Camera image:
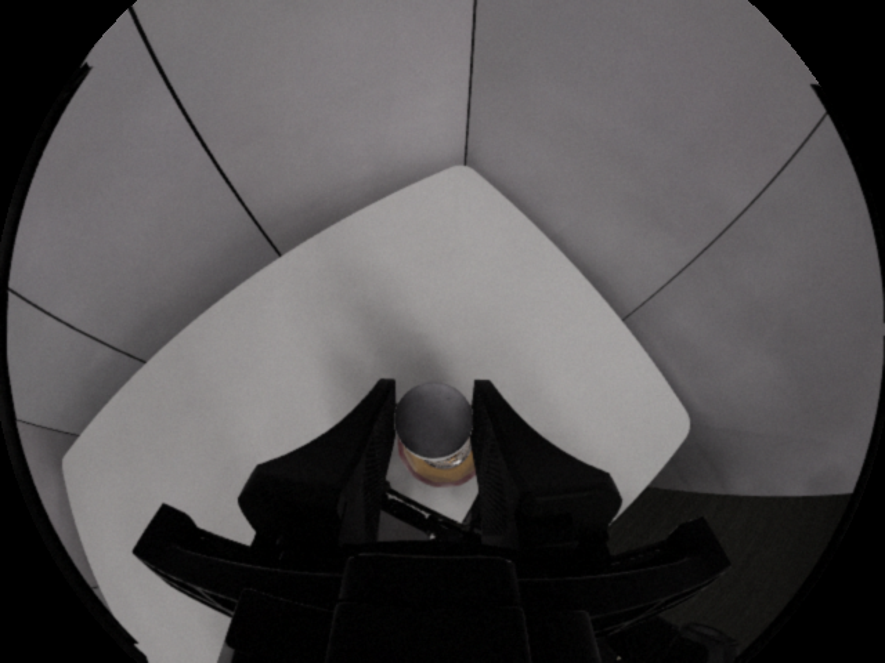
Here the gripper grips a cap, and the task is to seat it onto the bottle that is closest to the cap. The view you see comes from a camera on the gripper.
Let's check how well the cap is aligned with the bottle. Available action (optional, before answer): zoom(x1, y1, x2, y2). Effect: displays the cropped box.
zoom(370, 360, 510, 500)
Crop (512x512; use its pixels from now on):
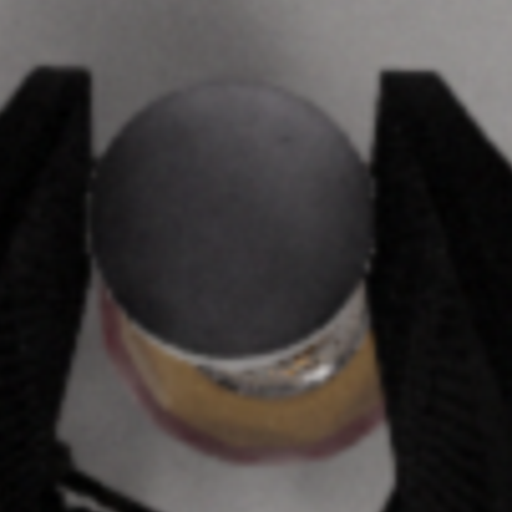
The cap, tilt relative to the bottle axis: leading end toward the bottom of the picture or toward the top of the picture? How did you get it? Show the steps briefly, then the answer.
Leading end at (233, 236)
10 mm back along its center line: (231, 218)
If it were straight, that would be at (231, 230)
The difference has a component of 12.8 px toward the top of the picture
At about 9.46 px/mm, that's 12.8 / 9.46 = 1.4 mm
Its rear end leans asin(1.4 / 10) = 8° that way, so its leading end points toward the bottom of the picture
=> Down
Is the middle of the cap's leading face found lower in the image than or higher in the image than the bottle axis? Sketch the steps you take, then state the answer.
Leading end at (233, 236), bottle at (271, 292)
Gap along the axis ≈ 26.2 mm
Pushed straight on, it lands at (239, 248)
Its miss has a component of 43.4 px toward the top of the picture
Scale that way ≈ 7.3 px/mm
Offset = 43.4 / 7.3 = 5.9 mm
=> Higher
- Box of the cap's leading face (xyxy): [100, 110, 367, 368]
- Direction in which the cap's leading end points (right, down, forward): [0.00, 0.48, 0.88]
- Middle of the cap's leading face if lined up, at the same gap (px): (273, 289)
